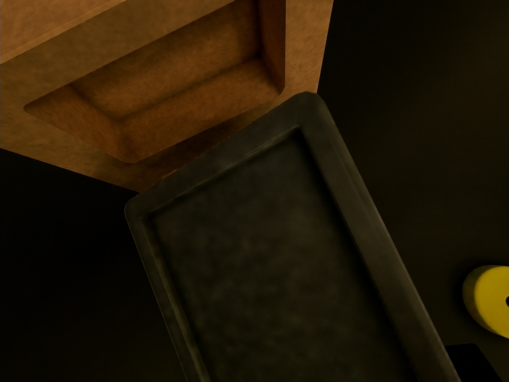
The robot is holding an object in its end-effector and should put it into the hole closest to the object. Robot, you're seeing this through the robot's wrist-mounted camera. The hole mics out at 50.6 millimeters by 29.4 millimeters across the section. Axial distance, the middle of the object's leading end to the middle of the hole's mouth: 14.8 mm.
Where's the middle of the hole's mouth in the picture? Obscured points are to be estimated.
[184, 98]
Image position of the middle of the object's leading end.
[229, 161]
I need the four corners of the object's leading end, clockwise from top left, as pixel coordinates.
[117, 205], [309, 81], [330, 123], [195, 196]
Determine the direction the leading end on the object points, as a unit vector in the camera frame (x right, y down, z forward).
[-0.39, -0.91, 0.13]
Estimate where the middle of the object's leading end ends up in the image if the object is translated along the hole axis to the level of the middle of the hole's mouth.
[210, 113]
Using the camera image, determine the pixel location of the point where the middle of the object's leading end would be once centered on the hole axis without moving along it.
[206, 153]
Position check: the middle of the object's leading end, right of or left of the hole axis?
Right
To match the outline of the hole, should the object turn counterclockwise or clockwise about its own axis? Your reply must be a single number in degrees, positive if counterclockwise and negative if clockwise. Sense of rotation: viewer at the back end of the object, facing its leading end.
-20
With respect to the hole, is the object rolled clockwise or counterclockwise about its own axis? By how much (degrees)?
Counterclockwise, 20°
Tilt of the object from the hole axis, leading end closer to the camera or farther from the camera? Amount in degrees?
Closer, 7°
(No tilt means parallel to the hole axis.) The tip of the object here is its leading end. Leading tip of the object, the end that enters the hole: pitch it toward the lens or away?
Away
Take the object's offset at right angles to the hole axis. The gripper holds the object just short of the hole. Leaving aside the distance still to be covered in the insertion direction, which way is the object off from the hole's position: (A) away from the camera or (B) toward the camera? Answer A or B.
A
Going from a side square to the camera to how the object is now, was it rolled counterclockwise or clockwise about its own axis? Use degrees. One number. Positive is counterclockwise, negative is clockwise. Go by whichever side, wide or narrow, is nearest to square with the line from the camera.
26
